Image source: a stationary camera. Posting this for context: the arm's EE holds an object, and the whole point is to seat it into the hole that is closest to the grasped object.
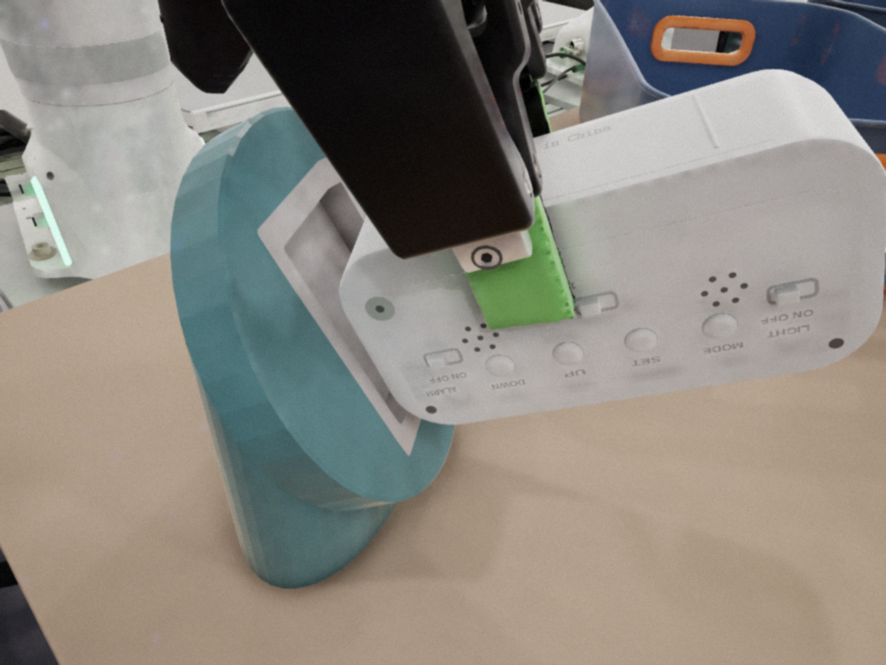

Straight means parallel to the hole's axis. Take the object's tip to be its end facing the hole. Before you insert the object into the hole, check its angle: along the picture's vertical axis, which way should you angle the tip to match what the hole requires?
Down
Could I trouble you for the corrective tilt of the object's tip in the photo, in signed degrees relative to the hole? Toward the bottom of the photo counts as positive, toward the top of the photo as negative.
+5°
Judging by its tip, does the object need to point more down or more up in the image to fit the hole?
down
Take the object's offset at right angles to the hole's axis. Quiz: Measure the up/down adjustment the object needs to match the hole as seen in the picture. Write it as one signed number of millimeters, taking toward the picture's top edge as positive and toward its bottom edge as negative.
+5.4 mm
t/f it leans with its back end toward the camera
false
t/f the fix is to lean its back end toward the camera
true
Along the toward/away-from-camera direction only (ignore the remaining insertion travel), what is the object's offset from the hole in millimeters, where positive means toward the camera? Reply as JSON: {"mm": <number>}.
{"mm": -1.5}
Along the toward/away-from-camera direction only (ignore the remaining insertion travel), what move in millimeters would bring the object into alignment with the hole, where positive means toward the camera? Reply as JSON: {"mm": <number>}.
{"mm": 1.5}
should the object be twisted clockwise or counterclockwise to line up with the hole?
clockwise
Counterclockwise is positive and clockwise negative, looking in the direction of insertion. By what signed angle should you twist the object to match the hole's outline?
-6°
